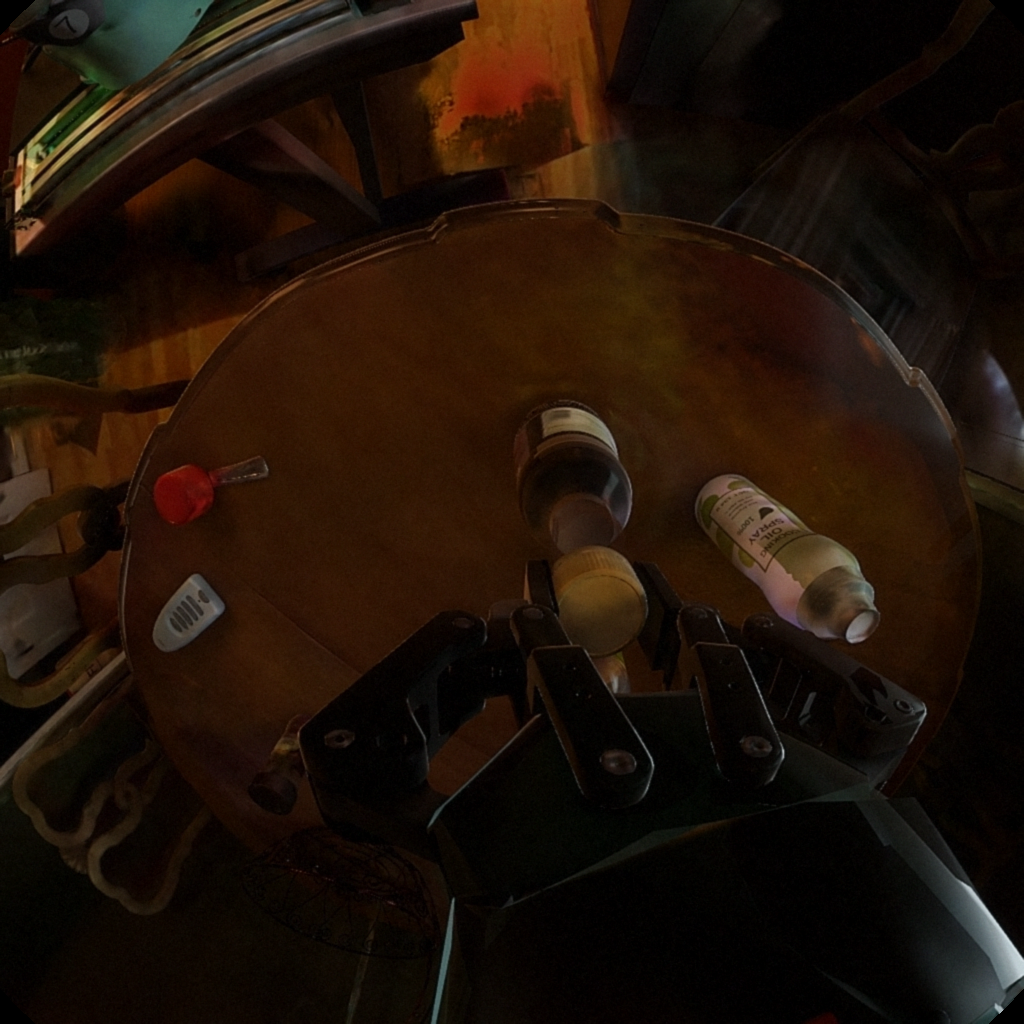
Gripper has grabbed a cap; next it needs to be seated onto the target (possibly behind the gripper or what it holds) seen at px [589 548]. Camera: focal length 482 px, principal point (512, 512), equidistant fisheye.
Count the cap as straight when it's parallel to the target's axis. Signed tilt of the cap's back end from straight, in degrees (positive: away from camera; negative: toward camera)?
-2°
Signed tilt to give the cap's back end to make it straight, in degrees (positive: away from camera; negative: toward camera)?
+2°
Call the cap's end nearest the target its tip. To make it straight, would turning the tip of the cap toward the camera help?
Yes
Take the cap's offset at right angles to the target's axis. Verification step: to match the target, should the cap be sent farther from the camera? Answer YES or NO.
NO
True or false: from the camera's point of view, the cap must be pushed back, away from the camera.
False
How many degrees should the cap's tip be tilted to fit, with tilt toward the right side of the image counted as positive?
3°
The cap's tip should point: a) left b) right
b
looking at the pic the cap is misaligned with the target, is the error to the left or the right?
to the left
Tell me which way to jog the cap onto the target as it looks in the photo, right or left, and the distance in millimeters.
Right, 3.2 millimeters
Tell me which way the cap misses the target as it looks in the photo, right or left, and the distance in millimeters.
Left, 3.2 millimeters
